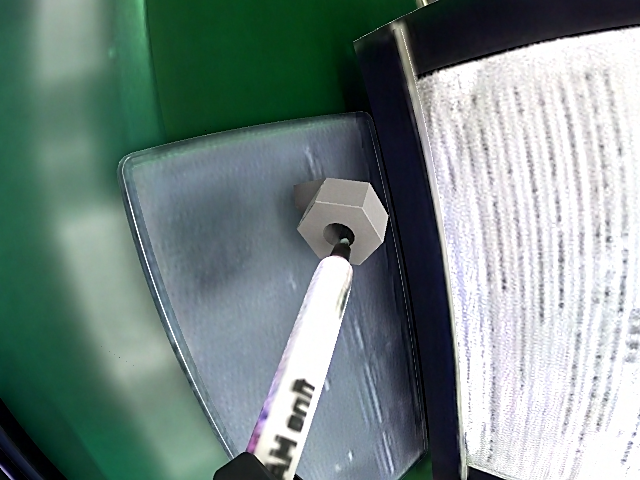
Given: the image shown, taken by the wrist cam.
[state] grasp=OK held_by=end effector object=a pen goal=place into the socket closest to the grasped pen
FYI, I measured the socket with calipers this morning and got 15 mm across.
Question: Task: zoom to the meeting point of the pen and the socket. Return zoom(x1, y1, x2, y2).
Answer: zoom(290, 210, 390, 310)
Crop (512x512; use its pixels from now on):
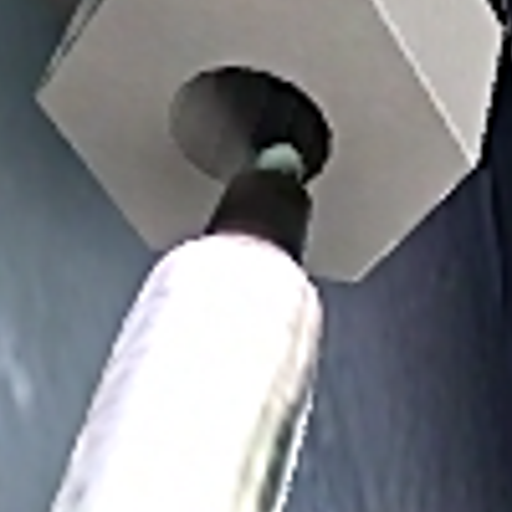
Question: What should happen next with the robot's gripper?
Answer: Move the pen 3.6 mm to the left. Then push it straight in.
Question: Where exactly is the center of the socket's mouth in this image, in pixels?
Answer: (249, 131)
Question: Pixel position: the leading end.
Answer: (284, 151)
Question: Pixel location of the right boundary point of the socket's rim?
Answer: (329, 159)
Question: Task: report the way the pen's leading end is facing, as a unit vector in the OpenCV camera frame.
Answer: [0.27, -0.67, 0.70]
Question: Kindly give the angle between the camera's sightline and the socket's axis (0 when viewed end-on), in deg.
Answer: 44
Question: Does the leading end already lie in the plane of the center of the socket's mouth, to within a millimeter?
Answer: Yes
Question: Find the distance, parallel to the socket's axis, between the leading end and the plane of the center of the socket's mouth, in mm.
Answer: 0.1 mm
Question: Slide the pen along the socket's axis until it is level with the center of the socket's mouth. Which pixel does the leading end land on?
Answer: (284, 150)
